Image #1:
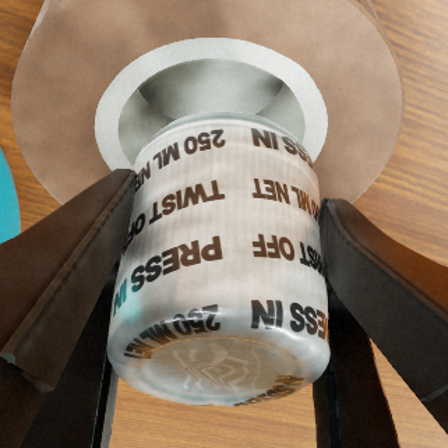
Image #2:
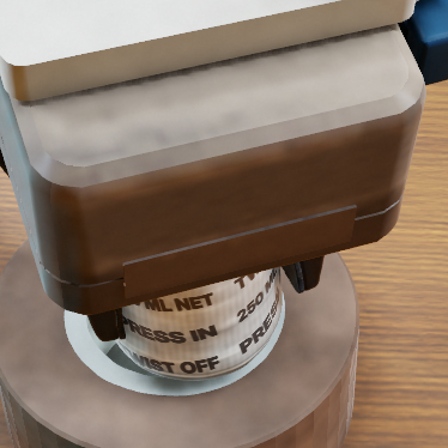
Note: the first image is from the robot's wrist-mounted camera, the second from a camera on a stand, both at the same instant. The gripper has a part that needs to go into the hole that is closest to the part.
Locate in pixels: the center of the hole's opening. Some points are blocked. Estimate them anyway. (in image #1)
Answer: x=212, y=134
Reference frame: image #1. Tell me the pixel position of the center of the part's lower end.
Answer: x=224, y=167
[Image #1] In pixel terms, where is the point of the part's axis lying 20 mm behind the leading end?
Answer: x=222, y=265
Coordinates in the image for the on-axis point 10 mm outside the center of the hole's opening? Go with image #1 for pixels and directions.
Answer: x=213, y=174
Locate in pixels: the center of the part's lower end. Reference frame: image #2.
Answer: x=195, y=314
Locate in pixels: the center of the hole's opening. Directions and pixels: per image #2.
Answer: x=175, y=308
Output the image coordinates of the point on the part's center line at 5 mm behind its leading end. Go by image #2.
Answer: x=194, y=299
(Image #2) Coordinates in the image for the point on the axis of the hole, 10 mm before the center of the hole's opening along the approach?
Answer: x=172, y=273
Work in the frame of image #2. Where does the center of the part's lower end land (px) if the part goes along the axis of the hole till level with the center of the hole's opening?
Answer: x=196, y=325
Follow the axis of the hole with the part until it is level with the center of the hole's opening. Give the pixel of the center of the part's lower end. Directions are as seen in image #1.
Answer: x=224, y=155
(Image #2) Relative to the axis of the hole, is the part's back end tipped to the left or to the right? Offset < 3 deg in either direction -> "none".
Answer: none
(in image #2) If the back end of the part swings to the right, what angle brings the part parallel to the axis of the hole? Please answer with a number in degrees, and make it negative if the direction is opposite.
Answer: 1
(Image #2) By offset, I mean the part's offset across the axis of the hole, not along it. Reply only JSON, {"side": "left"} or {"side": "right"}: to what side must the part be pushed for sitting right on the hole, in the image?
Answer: {"side": "left"}
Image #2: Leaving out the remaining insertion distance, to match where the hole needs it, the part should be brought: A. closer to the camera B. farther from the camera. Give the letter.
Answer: B
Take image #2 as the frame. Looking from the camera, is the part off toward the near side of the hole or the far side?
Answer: Near side
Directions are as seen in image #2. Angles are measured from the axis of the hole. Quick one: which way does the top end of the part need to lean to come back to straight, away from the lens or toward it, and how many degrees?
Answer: Away from the lens, 6°
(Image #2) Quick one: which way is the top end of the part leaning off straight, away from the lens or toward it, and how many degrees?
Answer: Toward the lens, 6°
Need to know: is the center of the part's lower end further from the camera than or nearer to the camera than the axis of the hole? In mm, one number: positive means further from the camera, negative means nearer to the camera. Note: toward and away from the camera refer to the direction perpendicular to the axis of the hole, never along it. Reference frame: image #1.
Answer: 5.3
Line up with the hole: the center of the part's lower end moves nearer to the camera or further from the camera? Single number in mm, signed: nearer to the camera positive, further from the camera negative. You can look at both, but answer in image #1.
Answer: 5.3
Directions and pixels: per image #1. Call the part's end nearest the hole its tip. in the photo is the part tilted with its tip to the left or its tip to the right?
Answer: right
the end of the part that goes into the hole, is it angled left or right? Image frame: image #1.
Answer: right
